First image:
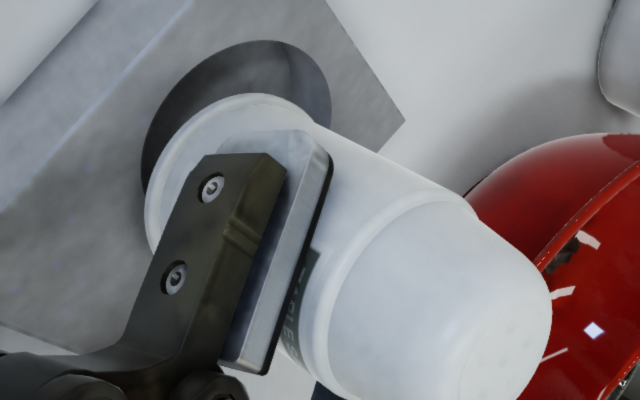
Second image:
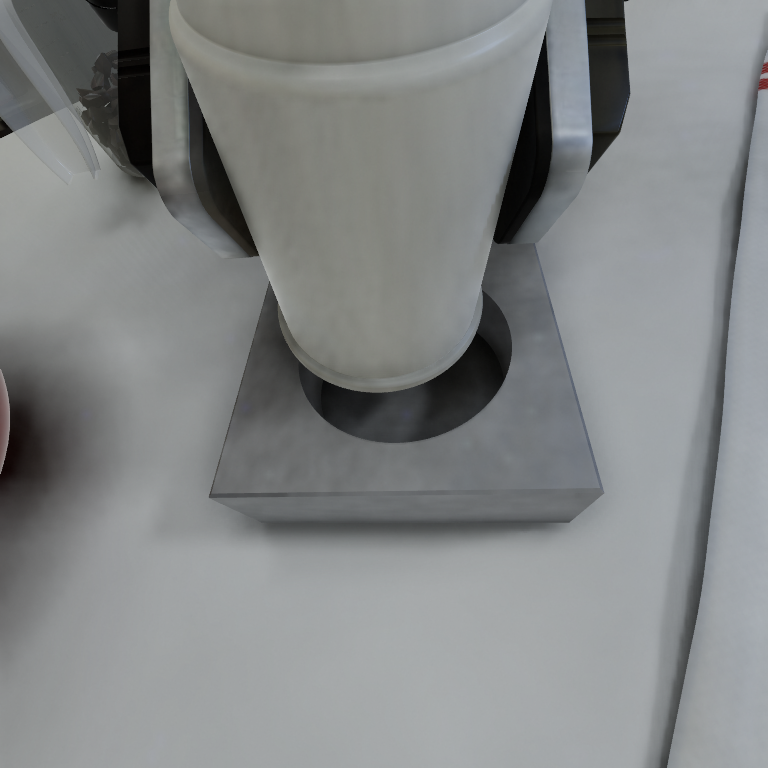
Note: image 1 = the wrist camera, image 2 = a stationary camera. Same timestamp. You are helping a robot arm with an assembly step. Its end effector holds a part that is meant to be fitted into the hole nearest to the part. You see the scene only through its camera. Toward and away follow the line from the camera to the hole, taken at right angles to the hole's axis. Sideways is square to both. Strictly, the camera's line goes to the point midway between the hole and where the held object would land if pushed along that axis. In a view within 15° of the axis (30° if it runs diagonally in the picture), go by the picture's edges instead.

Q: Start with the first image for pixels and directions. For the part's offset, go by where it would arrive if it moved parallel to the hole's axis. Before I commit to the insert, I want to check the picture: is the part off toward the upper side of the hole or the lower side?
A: It's off toward the lower side in the picture.

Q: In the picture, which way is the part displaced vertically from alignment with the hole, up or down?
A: Down

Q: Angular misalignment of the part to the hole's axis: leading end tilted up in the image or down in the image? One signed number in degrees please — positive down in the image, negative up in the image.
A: +7

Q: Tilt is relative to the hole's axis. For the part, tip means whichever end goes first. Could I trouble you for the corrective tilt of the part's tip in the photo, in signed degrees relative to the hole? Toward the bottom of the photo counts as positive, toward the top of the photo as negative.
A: -7°

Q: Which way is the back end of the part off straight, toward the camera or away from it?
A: Toward the camera, by 7°.

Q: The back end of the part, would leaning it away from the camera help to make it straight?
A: Yes
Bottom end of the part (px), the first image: (240, 195)
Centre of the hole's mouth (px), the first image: (243, 146)
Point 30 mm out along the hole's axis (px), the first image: (326, 217)
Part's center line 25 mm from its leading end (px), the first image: (310, 239)
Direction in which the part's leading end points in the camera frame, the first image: [-0.61, -0.34, 0.71]
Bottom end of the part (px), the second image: (379, 301)
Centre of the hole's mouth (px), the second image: (400, 343)
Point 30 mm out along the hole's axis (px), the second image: (374, 226)
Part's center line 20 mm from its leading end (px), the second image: (373, 232)
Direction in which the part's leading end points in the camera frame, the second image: [0.05, 0.41, 0.91]
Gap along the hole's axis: 0.5 cm
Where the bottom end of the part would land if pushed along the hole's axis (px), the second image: (383, 317)
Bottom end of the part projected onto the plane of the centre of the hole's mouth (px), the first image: (228, 183)

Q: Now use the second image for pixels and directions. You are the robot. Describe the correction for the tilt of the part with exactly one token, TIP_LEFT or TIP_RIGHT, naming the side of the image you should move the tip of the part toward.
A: TIP_RIGHT

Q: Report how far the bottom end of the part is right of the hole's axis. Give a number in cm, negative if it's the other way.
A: -0.2

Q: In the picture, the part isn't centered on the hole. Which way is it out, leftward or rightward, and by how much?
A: Leftward, 2 mm
